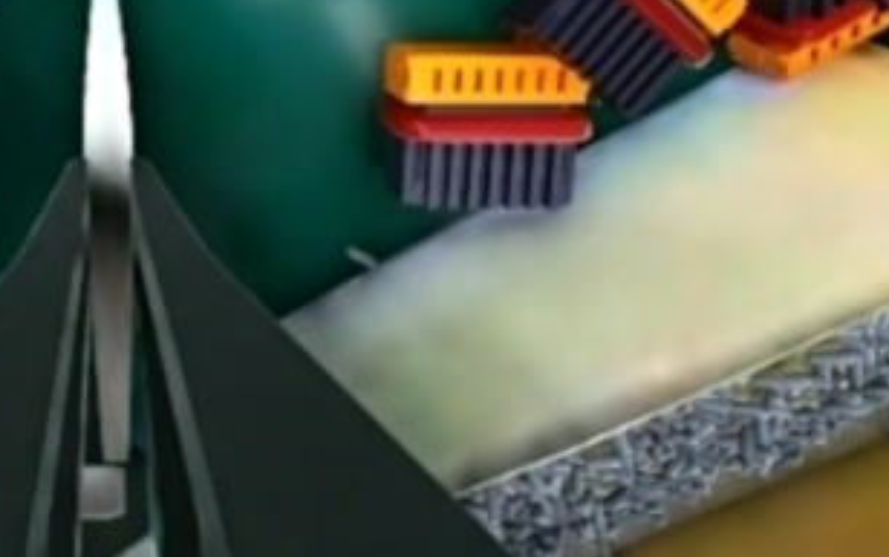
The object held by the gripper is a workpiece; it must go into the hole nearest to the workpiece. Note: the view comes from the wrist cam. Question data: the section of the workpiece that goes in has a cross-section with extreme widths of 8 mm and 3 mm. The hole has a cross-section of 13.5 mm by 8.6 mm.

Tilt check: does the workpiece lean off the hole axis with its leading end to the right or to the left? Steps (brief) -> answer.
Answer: Leading end at (115, 458)
50 mm back along its center line: (110, 248)
If it were straight, that would be at (94, 264)
The difference has a component of 18.7 px to the right
At about 5.17 px/mm, that's 18.7 / 5.17 = 3.6 mm
Its back end leans asin(3.6 / 50) = 4° that way, so its leading end points to the left
Final answer: Left
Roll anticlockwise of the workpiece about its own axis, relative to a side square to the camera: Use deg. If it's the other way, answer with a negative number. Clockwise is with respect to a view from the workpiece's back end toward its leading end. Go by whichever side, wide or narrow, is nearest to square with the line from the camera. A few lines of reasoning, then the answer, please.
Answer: Across its leading end, its midline runs from (103, 458) to (128, 458)
Square to the camera, that would run from (103, 458) to (128, 458)
So it's rolled about 0°
Final answer: 0
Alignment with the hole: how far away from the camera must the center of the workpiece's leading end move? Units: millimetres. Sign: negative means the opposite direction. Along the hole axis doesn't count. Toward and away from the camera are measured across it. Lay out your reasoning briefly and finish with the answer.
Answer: Leading end at (115, 458), hole at (87, 490)
Gap along the axis ≈ 3.3 mm
Pushed straight in, it lands at (117, 469)
Its miss has a component of 15.1 px further from the camera
Scale that way ≈ 5.28 px/mm
Offset = 15.1 / 5.28 = 2.9 mm
Final answer: -2.9
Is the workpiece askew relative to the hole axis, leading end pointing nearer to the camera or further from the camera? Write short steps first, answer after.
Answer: If it were straight, the workpiece would be seen about 34° from end-on
It's seen about 39° from end-on
Its back end leans 39 - 34 = 5° further from the camera, so its leading end points nearer to the camera
Final answer: Nearer
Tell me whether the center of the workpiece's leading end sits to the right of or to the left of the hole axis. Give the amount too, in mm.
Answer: 6.7 mm right
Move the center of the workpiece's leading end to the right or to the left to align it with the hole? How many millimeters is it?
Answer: 6.7 mm left
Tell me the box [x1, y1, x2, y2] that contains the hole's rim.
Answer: [53, 467, 119, 515]
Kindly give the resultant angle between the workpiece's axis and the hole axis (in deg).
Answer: 6
